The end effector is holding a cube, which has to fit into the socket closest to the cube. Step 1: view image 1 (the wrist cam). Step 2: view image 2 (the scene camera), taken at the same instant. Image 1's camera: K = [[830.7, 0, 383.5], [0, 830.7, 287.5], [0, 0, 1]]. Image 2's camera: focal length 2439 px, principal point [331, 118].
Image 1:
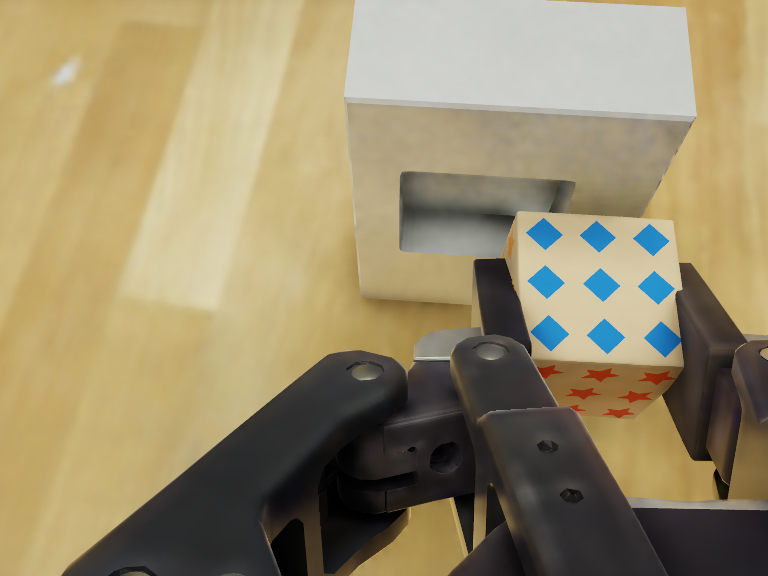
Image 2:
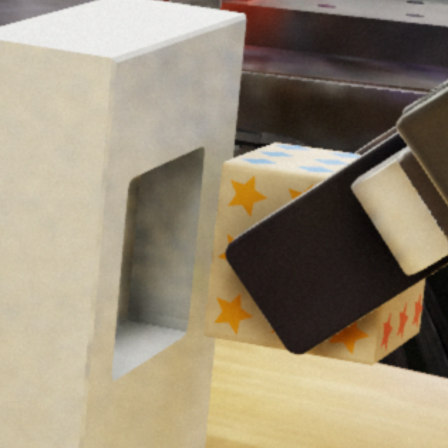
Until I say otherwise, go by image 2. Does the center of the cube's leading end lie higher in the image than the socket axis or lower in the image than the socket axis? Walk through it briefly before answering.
Leading end at [236, 236], socket at [159, 260]
Gap along the axis ≈ 6.3 mm
Pushed straight in, it lands at [202, 229]
Its miss has a component of 37.7 px up in the image
Scale that way ≈ 5.95 px/mm
Offset = 37.7 / 5.95 = 6.3 mm
So: Higher
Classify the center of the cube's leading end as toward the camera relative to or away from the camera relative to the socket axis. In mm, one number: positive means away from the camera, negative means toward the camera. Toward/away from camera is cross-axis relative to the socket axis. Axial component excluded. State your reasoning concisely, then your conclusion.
Image 2: leading end at [236, 236], socket at [159, 260]
Image 1: leading end at [576, 249], socket at [480, 219]
Let g be the gap along the axis, d the offset away from image 2's camera, and s the offset downward in image 2
s ≈ -6.3 mm
In image 2 it looks 12.2 mm out along the axis: 0.94 g + 0.34 d = 12.2
In image 1 it looks 19.6 mm across the axis (right is positive): 0.94 d - 0.34 s = 19.6
Solving: g = 6.3 mm, d = 18.6 mm
So: 18.6
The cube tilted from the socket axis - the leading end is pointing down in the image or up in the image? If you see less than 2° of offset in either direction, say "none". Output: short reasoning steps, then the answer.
Leading end at [236, 236]
10 mm back along its center line: [292, 244]
If it were straight, that would be at [291, 246]
The difference has a component of 1.1 px up in the image
At about 5.88 px/mm, that's 1.1 / 5.88 = 0.2 mm
Its rear end leans asin(0.2 / 10) = 1° that way, so its leading end points down in the image
So: none
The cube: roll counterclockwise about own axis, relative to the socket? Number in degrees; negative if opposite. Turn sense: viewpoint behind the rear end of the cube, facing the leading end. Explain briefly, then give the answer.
Across its leading end, its midline runs from [228, 321] to [245, 150]
Matched to the socket, that would run from [230, 320] to [243, 150]
So it's rolled about 3° clockwise
So: -3
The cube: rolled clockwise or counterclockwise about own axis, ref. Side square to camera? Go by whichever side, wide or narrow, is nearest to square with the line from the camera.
Counterclockwise
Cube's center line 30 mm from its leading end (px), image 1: [581, 389]
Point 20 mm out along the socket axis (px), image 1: [477, 306]
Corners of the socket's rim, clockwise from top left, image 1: [399, 170], [578, 180], [548, 261], [398, 251]
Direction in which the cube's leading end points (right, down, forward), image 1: [0.07, -0.90, 0.44]
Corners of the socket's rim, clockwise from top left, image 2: [128, 179], [205, 144], [187, 333], [110, 384]
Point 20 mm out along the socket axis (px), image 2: [273, 281]
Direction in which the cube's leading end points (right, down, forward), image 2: [-0.95, -0.14, 0.28]
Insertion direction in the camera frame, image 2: [-0.95, -0.15, 0.28]
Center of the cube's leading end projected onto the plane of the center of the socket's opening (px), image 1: [575, 222]
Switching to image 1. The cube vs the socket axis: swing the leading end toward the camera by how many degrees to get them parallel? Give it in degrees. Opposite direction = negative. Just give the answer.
1
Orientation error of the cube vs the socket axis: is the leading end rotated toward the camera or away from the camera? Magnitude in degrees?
Away, 1°
